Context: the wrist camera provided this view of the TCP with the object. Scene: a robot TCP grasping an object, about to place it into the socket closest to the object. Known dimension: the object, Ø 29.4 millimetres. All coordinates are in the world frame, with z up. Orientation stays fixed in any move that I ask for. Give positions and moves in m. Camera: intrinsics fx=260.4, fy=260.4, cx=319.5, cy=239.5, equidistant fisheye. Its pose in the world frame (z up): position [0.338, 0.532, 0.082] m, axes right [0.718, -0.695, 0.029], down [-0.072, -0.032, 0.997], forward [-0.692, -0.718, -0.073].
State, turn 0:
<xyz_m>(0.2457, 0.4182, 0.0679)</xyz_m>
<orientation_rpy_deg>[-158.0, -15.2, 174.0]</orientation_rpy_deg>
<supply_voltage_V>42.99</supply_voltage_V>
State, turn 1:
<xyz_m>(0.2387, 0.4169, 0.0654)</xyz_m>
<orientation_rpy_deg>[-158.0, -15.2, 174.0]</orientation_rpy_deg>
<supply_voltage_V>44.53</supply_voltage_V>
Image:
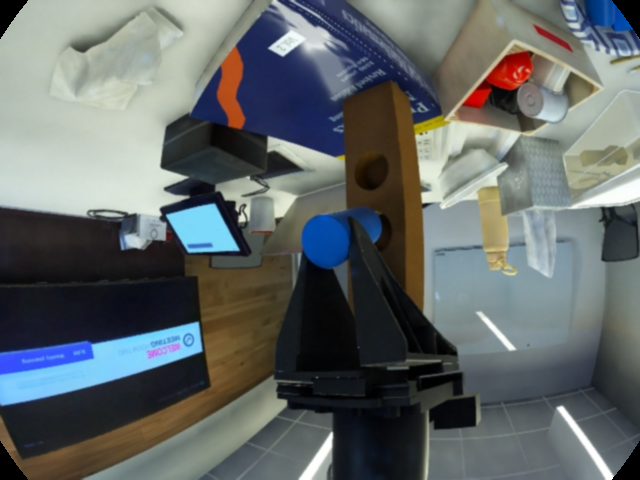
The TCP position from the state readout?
(0.2387, 0.4169, 0.0654)
